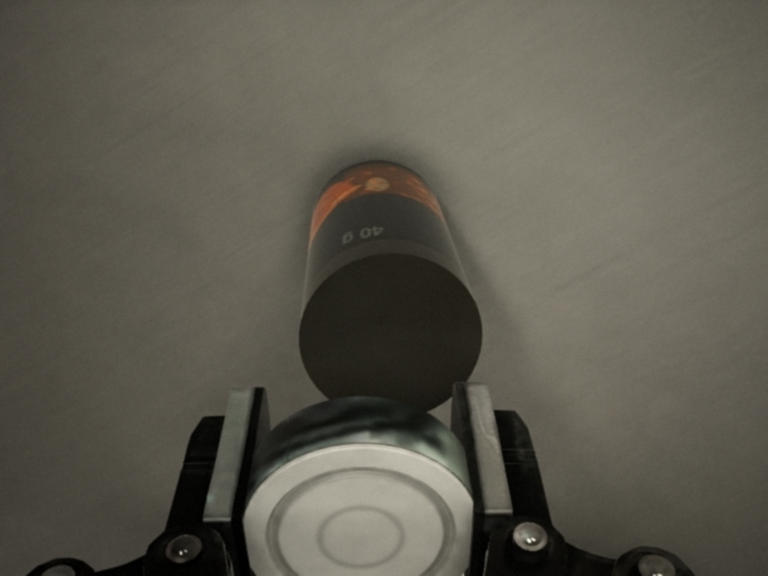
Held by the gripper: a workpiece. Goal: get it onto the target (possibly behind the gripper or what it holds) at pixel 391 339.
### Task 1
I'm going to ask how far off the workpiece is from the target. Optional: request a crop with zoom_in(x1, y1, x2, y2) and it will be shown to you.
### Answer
zoom_in(100, 126, 550, 576)
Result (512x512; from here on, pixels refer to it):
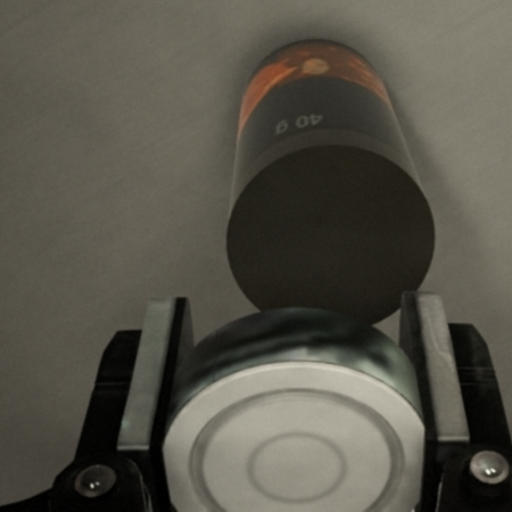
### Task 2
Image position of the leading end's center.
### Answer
(296, 408)
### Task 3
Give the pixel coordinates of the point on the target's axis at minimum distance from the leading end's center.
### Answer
(343, 347)
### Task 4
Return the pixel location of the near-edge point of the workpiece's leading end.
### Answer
(286, 307)
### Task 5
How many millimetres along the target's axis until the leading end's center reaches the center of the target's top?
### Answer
37.3 mm
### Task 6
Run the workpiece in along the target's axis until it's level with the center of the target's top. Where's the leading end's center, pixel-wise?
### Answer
(292, 295)
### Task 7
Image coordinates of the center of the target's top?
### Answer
(331, 243)
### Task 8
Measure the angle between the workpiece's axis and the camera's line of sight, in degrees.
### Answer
43.5
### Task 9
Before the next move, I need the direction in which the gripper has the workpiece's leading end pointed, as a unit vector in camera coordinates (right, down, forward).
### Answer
[-0.03, -0.51, 0.86]
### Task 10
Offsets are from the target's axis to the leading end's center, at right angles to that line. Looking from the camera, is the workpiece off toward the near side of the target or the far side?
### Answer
Far side
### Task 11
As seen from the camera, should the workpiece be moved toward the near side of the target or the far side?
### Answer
near
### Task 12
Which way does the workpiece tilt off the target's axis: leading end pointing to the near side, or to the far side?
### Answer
near side
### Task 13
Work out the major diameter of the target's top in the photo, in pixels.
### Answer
209
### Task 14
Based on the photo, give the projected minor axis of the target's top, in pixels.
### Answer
187
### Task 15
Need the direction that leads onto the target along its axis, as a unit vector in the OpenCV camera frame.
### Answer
[-0.04, -0.38, 0.93]
